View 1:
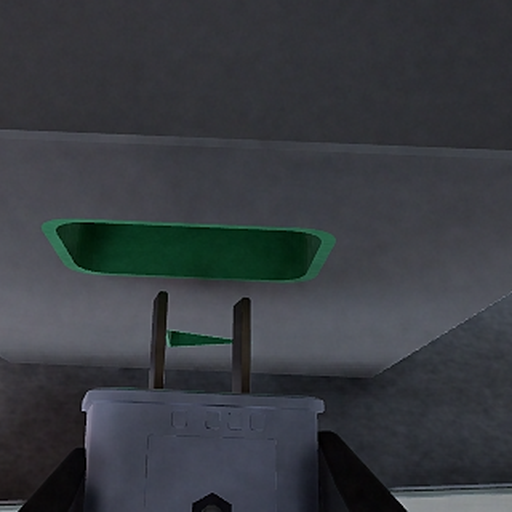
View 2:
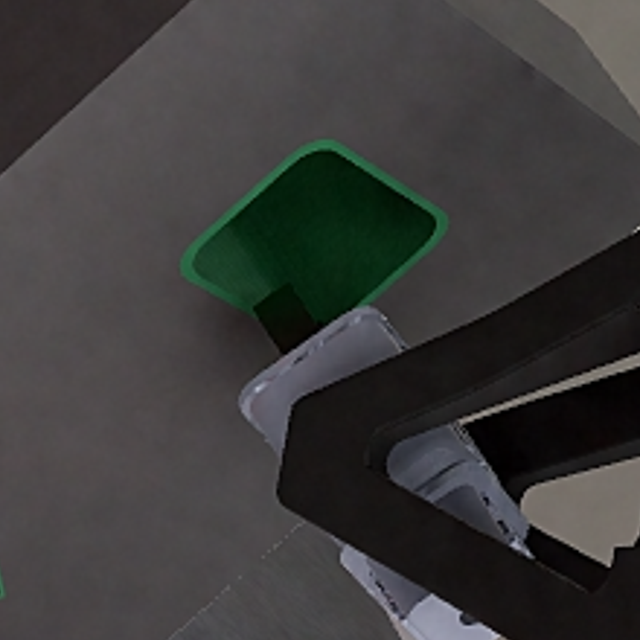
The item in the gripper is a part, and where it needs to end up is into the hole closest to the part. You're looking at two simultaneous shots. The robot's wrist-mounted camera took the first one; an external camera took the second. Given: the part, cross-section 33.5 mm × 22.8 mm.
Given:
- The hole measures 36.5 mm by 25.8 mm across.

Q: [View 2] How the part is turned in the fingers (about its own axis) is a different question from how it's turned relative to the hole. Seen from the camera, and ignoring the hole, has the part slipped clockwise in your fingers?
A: Yes

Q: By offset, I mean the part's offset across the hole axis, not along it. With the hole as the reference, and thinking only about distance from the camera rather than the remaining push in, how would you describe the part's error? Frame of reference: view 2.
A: Further from the camera than the target

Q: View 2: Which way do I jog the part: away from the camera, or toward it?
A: toward

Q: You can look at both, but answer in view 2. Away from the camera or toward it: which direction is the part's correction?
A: Toward the camera.

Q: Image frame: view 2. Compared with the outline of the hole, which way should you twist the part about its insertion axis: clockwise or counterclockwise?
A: Twist it counterclockwise.

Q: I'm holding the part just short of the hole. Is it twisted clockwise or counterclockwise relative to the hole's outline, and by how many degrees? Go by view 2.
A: Clockwise, 11 degrees.

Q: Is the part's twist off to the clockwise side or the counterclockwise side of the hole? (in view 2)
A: clockwise

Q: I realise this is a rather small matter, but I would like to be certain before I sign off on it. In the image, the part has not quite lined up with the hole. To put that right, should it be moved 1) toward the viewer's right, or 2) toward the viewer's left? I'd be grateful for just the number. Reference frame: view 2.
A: 1
